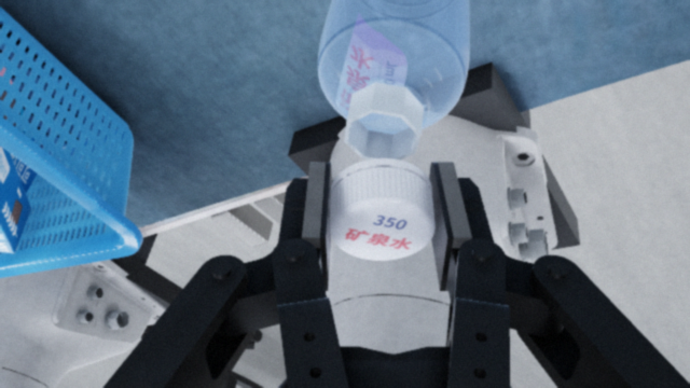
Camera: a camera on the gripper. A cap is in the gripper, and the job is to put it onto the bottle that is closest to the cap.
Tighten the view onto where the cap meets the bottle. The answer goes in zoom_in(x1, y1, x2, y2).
zoom_in(250, 80, 460, 290)
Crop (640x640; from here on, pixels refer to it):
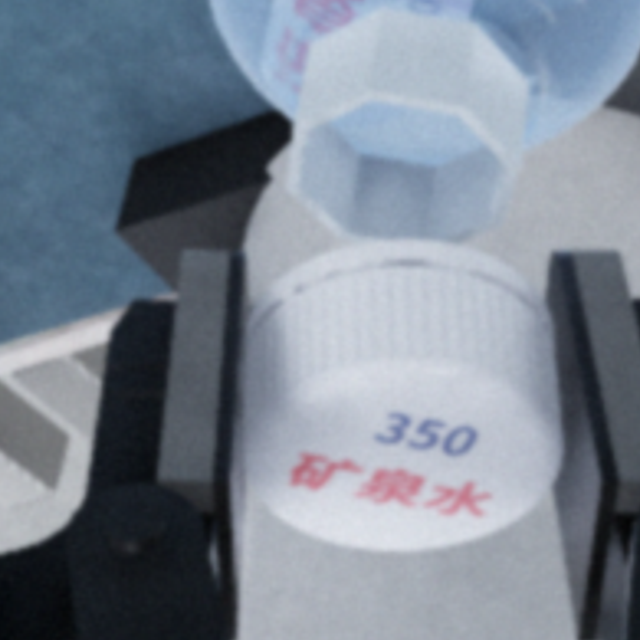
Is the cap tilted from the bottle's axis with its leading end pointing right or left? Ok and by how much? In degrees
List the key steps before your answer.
Leading end at (397, 341)
10 mm back along its center line: (401, 415)
If it were straight, that would be at (387, 417)
The difference has a component of 13.3 px right
At about 9.65 px/mm, that's 13.3 / 9.65 = 1.4 mm
Its back end leans asin(1.4 / 10) = 8° that way, so its leading end points left
So: Left, 8°
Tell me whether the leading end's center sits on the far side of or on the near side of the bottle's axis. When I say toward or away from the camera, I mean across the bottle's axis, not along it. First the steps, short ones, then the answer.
Leading end at (397, 341), bottle at (400, 177)
Gap along the axis ≈ 21.7 mm
Pushed straight on, it lands at (418, 190)
Its miss has a component of 10.8 px to the far side
Scale that way ≈ 5.85 px/mm
Offset = 10.8 / 5.85 = 1.8 mm
So: Far side
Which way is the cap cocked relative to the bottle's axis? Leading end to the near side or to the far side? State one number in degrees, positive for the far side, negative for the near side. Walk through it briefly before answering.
Leading end at (397, 341)
10 mm back along its center line: (401, 415)
If it were straight, that would be at (387, 417)
The difference has a component of 3.0 px to the near side
At about 5.4 px/mm, that's 3.0 / 5.4 = 0.6 mm
Its back end leans asin(0.6 / 10) = 3° that way, so its leading end points to the far side
So: 3
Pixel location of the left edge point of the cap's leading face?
(244, 336)
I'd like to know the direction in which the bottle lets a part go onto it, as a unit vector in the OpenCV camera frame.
[0.14, -0.80, 0.58]
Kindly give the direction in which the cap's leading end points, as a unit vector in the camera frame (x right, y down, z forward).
[0.00, -0.78, 0.63]
